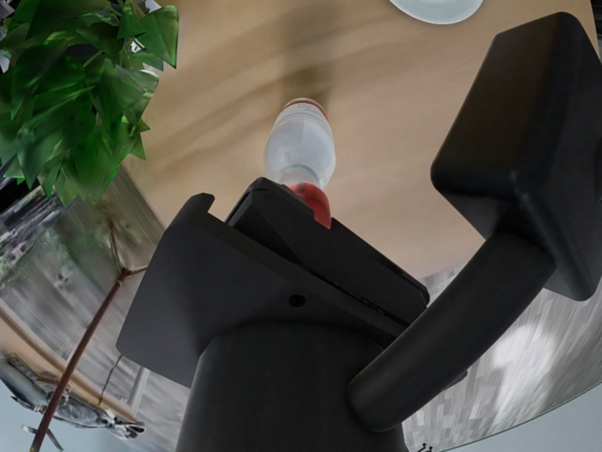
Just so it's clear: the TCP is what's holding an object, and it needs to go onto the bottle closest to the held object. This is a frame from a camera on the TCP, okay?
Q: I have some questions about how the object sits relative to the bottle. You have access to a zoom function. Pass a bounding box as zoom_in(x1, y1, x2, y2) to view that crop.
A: zoom_in(220, 140, 340, 260)
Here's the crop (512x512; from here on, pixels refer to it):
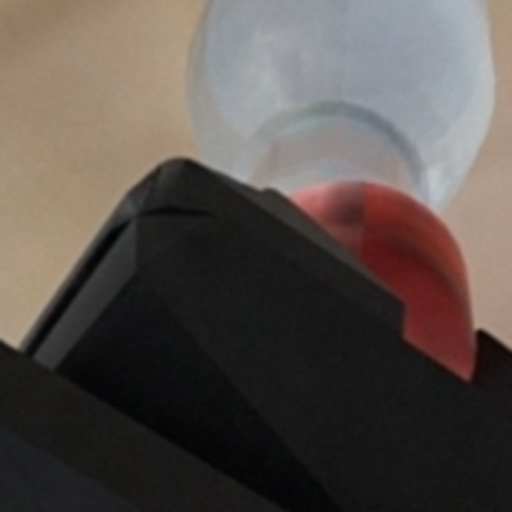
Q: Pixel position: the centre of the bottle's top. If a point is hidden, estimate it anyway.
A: (325, 238)
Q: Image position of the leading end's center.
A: (349, 293)
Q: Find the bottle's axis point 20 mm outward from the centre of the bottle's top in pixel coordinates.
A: (319, 305)
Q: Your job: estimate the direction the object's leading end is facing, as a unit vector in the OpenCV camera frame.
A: [0.02, -0.54, 0.84]
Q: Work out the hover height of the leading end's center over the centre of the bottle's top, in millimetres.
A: 22.8 mm
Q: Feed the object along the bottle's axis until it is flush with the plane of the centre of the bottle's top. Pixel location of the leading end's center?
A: (352, 217)
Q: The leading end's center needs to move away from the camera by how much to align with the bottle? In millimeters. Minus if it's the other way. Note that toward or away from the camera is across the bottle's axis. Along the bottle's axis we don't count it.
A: 3.7
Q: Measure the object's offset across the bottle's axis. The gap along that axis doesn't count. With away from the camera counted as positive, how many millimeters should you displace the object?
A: 3.7 mm
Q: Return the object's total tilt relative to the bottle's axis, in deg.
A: 0°
